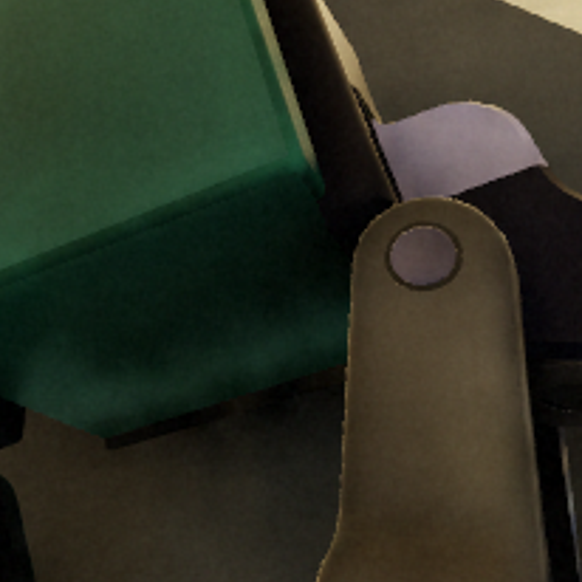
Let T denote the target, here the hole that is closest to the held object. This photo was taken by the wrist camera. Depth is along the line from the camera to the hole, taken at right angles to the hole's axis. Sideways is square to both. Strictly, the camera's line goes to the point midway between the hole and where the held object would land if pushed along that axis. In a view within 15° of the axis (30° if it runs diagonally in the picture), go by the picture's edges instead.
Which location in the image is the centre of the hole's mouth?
(228, 242)
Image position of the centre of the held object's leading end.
(221, 237)
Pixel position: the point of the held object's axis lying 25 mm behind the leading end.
(150, 166)
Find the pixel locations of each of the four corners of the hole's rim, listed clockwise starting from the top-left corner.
(86, 168), (329, 66), (440, 352), (105, 454)
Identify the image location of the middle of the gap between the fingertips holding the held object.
(131, 93)
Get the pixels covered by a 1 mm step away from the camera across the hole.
4.9
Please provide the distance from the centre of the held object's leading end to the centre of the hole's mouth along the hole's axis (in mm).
9.2
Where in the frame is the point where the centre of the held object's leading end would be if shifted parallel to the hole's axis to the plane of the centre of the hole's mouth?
(242, 258)
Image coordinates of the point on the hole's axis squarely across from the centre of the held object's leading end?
(206, 221)
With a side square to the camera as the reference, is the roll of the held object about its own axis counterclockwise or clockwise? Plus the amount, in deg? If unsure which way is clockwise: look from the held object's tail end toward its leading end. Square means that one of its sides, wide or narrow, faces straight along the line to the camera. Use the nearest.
29° clockwise
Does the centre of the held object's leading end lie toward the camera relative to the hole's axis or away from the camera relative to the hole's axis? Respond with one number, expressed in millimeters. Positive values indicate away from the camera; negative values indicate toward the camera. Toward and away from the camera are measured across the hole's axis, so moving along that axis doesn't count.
-4.3
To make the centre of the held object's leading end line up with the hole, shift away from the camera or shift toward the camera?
away
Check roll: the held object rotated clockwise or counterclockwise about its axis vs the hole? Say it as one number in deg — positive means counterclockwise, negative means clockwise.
1
